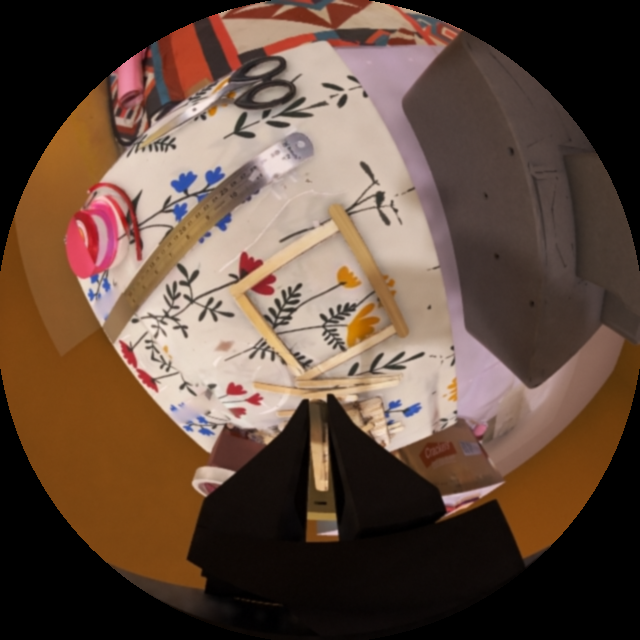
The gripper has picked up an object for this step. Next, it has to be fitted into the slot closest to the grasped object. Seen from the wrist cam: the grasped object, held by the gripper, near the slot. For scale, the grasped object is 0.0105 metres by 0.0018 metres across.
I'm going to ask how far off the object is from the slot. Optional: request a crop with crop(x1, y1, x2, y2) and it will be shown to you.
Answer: crop(280, 440, 380, 540)
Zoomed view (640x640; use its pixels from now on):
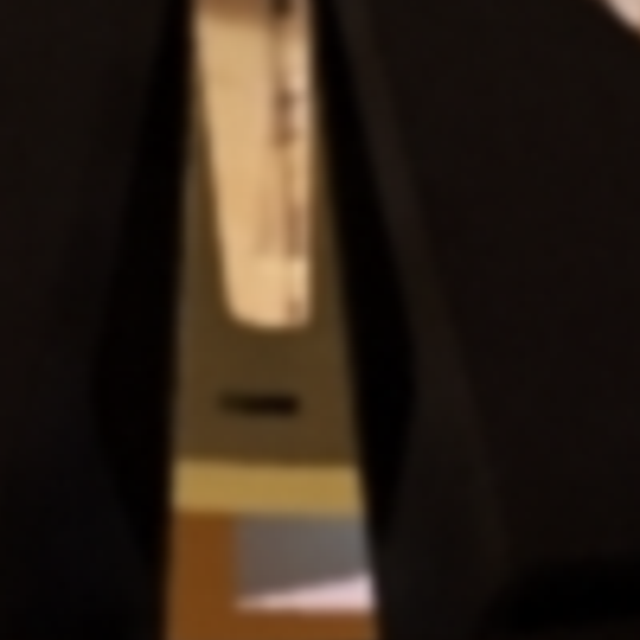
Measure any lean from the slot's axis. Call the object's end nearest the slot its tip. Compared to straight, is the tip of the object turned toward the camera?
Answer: No
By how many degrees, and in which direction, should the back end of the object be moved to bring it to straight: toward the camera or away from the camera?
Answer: 5°, away from the camera
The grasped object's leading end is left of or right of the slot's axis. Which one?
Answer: left
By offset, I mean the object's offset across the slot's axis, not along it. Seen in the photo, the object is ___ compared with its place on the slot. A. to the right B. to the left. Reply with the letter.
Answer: B
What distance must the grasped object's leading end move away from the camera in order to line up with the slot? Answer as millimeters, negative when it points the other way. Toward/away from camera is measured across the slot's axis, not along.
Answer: -1.7
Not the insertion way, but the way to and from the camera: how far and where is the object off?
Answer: 1.7 mm too far from the camera
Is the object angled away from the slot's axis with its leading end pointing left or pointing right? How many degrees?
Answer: right, 7°
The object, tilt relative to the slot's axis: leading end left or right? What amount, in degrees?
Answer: right, 7°
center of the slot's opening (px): x=258, y=404
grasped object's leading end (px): x=269, y=321
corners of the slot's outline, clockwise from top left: x=218, y=392, x=299, y=396, x=299, y=415, x=218, y=411
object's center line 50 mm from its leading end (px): x=261, y=172
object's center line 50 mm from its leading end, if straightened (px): x=328, y=159
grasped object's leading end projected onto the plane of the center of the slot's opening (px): x=243, y=389
